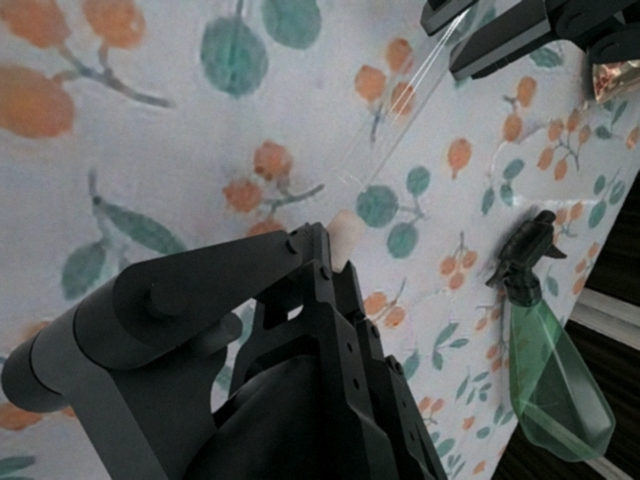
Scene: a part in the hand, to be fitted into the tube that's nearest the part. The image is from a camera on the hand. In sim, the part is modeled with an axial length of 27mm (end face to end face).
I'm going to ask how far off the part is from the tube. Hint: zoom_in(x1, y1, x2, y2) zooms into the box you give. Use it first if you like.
zoom_in(300, 160, 420, 280)
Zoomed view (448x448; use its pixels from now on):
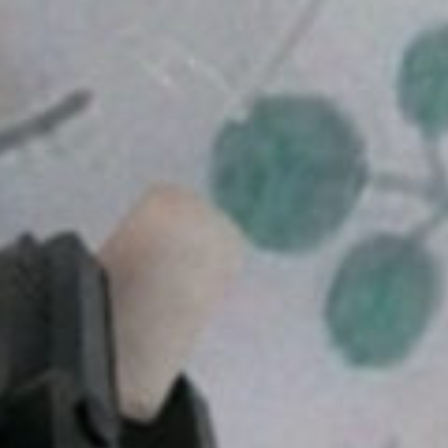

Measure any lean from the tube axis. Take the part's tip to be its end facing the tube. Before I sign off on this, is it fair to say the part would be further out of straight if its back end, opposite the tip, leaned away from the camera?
No

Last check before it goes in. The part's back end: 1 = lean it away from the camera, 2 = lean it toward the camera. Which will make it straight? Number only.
1

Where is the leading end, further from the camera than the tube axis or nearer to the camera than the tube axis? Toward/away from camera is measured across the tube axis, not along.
further

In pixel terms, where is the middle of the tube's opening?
(181, 78)

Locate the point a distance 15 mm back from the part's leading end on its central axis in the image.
(138, 306)

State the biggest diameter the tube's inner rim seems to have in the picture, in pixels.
136

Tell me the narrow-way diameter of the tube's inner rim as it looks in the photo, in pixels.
29

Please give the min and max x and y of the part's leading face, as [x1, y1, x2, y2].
[147, 180, 248, 256]

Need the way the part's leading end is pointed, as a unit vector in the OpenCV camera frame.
[0.55, -0.79, 0.27]

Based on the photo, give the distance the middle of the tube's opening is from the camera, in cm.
13.8 cm

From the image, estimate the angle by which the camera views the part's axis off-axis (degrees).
67

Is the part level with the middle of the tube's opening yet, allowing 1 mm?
no

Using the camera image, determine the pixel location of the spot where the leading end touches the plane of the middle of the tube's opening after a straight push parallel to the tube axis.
(249, 142)

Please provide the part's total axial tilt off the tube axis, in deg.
16
